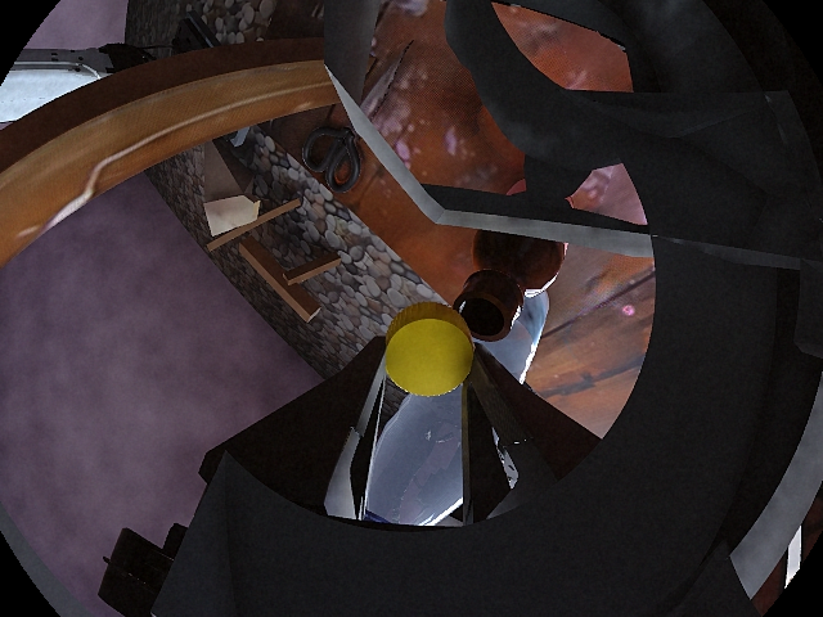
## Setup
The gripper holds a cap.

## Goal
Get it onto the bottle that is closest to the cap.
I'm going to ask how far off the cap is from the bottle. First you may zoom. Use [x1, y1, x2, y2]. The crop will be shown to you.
[370, 220, 570, 420]
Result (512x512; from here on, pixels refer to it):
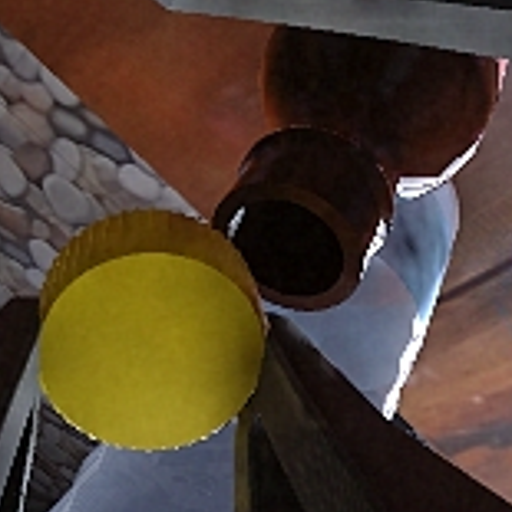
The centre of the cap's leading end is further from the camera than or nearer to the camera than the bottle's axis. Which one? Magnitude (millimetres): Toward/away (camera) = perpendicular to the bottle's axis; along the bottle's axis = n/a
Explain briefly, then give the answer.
Leading end at [148, 311], bottle at [285, 249]
Gap along the axis ≈ 21.0 mm
Pushed straight on, it lands at [209, 225]
Its miss has a component of 21.0 px further from the camera
Scale that way ≈ 4.52 px/mm
Offset = 21.0 / 4.52 = 4.6 mm
Answer: 4.6 mm further
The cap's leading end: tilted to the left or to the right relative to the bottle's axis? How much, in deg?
18° left
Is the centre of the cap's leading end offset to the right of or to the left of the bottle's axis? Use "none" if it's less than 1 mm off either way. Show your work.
Leading end at [148, 311], bottle at [285, 249]
Gap along the axis ≈ 21.0 mm
Pushed straight on, it lands at [209, 225]
Its miss has a component of 77.1 px to the left
Scale that way ≈ 6.36 px/mm
Offset = 77.1 / 6.36 = 12.1 mm
Answer: left
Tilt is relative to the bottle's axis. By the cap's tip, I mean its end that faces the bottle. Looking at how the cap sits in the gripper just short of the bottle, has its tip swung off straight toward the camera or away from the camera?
Its tip has swung 31° away from the camera.
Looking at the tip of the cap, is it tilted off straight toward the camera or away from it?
Away
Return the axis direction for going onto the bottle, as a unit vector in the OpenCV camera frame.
[0.50, -0.58, 0.64]
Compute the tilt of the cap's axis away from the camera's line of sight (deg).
26
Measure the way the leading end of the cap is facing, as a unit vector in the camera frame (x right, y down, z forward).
[0.02, -0.34, 0.94]
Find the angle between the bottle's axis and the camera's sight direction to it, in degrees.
44
